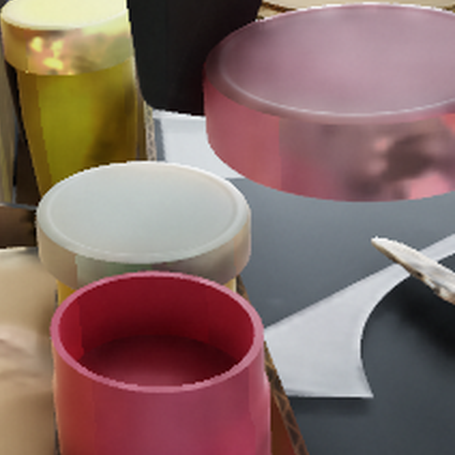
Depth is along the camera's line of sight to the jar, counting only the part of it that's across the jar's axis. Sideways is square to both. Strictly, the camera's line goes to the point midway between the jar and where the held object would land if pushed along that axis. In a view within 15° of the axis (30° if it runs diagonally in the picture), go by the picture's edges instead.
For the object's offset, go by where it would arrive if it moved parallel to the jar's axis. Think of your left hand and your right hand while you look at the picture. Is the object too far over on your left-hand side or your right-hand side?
It's too far over on the right-hand side.
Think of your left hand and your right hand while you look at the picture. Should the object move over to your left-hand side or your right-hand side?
It should move over to the left-hand side.
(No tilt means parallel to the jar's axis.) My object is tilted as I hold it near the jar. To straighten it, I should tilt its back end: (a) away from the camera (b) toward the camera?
a
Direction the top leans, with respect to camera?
Toward the camera.
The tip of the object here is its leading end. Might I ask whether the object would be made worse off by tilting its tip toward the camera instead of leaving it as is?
No
